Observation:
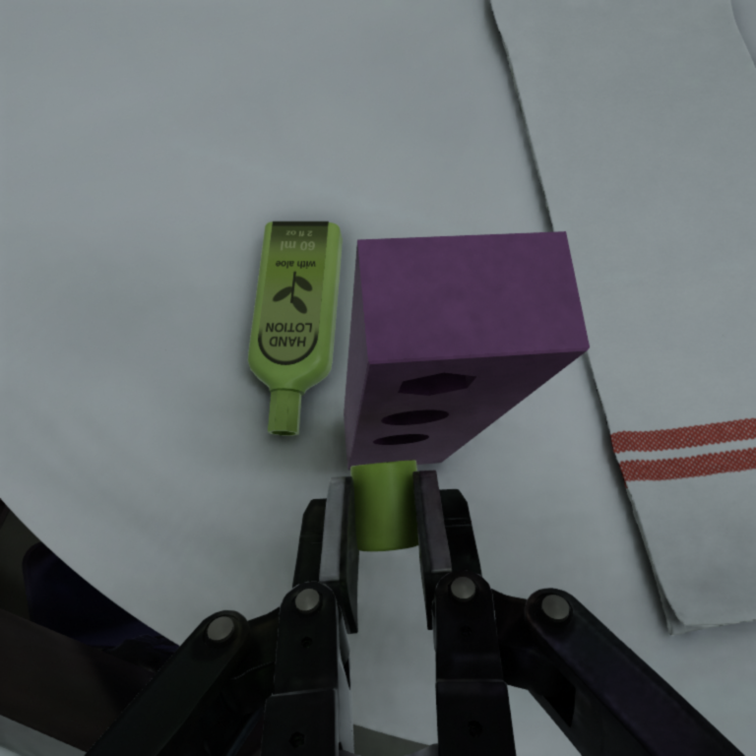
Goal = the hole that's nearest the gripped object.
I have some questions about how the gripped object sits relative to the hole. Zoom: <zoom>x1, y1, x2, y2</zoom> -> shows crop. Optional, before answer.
<zoom>230, 320, 490, 580</zoom>
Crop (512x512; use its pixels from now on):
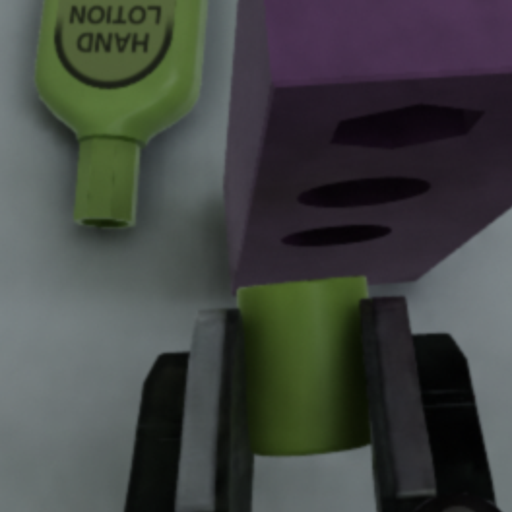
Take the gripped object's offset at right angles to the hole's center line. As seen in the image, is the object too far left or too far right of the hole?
Too far left
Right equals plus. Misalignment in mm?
-10.9 mm
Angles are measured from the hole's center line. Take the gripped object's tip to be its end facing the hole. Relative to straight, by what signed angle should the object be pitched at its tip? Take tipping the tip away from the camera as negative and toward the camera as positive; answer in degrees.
-6.0°
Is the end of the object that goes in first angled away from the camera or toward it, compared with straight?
toward
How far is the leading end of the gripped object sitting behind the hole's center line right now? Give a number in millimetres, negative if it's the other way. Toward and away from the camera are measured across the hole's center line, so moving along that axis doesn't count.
-2.0
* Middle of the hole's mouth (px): (363, 193)
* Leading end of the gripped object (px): (301, 282)
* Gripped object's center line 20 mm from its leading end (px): (315, 418)
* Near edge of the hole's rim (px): (364, 178)
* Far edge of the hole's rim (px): (363, 206)
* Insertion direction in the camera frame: [-0.09, -0.96, 0.28]
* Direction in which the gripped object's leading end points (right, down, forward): [-0.10, -0.98, 0.18]
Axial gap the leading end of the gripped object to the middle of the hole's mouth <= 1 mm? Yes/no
No
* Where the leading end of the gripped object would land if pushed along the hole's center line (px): (293, 197)
